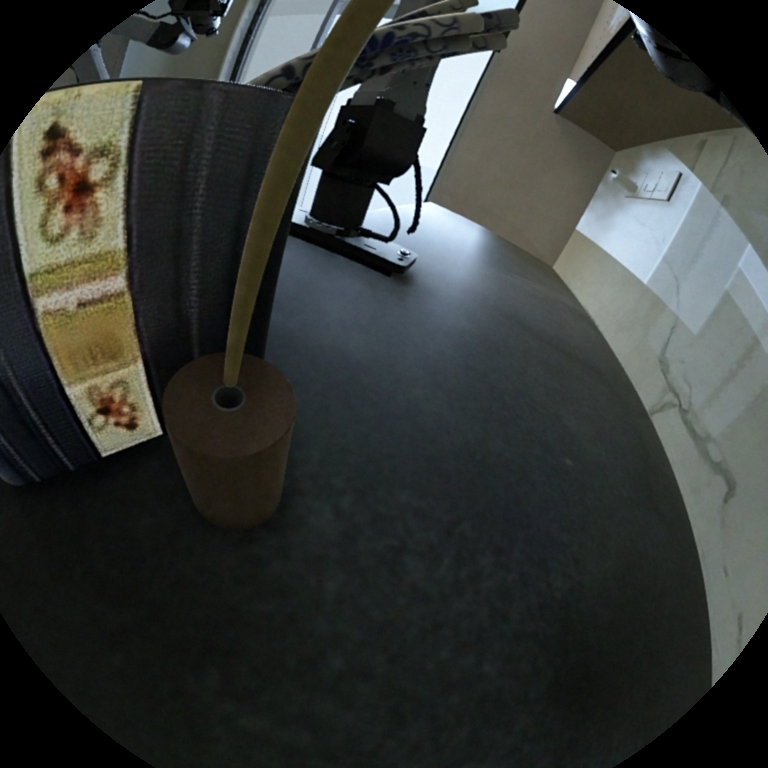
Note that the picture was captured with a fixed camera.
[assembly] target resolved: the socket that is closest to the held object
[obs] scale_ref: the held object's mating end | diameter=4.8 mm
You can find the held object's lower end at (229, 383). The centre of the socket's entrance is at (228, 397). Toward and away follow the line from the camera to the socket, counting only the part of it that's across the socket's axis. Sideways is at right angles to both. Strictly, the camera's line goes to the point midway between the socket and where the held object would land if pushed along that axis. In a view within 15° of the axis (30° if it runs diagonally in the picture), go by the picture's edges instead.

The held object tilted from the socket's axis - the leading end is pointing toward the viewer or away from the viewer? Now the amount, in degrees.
toward, 1°
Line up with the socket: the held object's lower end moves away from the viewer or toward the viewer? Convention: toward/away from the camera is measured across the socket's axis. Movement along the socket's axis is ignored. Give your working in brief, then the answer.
Leading end at (229, 383), socket at (228, 397)
Gap along the axis ≈ 3.1 mm
Pushed straight in, it lands at (230, 391)
Its miss has a component of 5.6 px away from the viewer
Scale that way ≈ 2.82 px/mm
Offset = 5.6 / 2.82 = 2.0 mm
=> toward
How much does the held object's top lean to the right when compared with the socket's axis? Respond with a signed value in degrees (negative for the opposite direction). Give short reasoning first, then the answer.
Leading end at (229, 383)
50 mm back along its center line: (278, 183)
If it were straight, that would be at (249, 178)
The difference has a component of 29.8 px to the right
At about 5.54 px/mm, that's 29.8 / 5.54 = 5.4 mm
Its top leans asin(5.4 / 50) = 6° that way, so its leading end points to the left
=> +6
